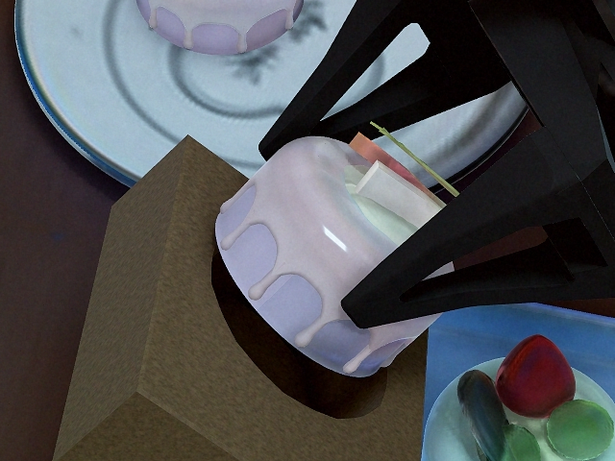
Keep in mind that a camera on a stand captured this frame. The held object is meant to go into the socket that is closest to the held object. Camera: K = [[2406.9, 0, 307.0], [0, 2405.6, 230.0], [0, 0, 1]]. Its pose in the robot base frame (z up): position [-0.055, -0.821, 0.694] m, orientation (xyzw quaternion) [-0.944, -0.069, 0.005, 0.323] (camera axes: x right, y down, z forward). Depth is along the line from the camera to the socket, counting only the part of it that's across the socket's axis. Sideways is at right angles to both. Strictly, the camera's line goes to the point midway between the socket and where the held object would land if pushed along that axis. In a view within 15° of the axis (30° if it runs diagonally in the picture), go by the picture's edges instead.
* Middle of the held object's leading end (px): [300, 290]
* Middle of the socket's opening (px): [301, 320]
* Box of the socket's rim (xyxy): [211, 224, 387, 418]
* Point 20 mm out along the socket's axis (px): [345, 282]
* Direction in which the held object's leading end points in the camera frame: [-0.66, 0.64, 0.39]
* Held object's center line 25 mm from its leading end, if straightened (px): [355, 242]
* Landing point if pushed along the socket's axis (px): [289, 299]
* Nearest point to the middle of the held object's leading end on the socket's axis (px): [311, 311]

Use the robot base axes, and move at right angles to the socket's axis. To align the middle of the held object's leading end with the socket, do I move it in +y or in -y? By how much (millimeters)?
5.9 mm -y

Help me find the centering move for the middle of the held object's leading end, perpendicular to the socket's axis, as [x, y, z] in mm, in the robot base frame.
[4.4, -5.9, -1.7]

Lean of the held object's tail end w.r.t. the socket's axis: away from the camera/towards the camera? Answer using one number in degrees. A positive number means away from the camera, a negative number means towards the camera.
7.7

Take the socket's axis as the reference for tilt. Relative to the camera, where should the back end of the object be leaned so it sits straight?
Toward the camera

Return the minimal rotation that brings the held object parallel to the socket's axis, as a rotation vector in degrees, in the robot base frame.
[7, -1, -5]

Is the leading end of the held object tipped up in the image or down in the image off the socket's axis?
Down

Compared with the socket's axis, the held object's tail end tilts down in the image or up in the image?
Up

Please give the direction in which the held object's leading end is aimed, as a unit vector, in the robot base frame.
[-0.59, -0.36, -0.72]
